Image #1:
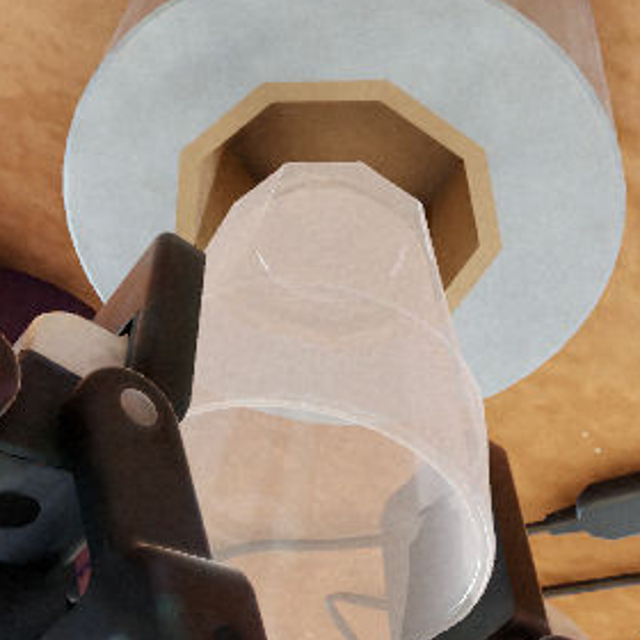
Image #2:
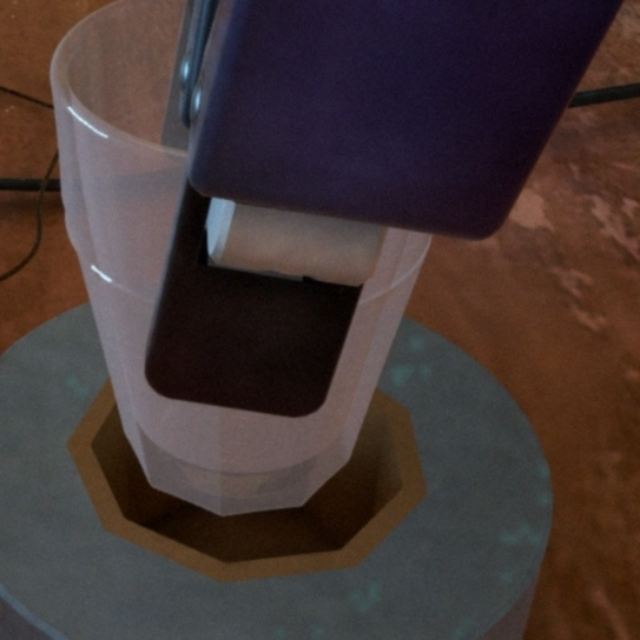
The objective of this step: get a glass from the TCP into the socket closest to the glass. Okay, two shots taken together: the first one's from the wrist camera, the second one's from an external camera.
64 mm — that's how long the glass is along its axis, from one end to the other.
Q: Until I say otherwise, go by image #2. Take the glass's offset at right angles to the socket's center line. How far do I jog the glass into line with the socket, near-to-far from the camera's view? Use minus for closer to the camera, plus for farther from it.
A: +1 mm

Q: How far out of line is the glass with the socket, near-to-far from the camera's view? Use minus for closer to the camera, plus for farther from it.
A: -1 mm

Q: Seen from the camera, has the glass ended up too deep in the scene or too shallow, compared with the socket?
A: Too shallow

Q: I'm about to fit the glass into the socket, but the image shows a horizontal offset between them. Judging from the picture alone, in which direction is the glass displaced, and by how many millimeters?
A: Left, 2 mm.

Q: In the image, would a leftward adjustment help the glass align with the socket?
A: No

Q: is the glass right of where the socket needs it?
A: no
